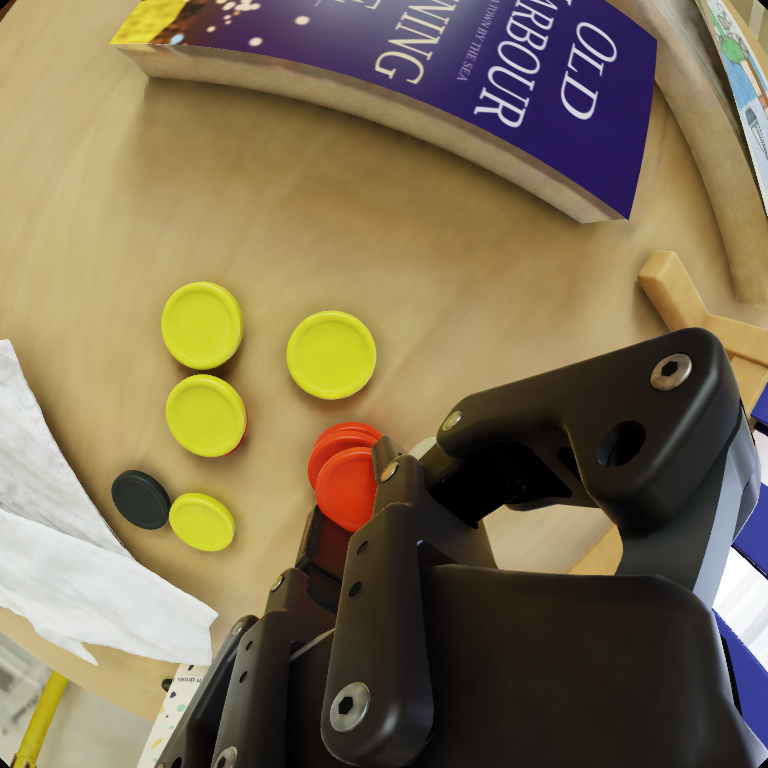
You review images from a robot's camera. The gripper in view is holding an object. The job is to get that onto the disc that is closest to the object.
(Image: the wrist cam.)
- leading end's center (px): x=360, y=488
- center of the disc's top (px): x=349, y=474
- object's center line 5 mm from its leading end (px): x=361, y=494
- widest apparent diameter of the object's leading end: 88 px
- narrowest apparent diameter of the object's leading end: 80 px
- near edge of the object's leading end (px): x=358, y=446
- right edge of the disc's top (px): x=391, y=470
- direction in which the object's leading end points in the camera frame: [-0.08, -0.12, 0.99]
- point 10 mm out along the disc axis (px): x=350, y=488
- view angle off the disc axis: 32°
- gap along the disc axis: 8.7 mm
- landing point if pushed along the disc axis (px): x=359, y=475
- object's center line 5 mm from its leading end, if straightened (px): x=361, y=496

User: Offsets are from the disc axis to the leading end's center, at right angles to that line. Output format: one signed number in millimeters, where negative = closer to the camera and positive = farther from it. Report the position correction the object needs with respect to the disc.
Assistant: -1.1

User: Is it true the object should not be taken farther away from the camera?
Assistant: Yes

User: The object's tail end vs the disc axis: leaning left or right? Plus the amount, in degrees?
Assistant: 1° left

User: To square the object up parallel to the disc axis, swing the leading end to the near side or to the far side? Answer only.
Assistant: near side

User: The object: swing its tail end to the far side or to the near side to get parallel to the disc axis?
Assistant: far side
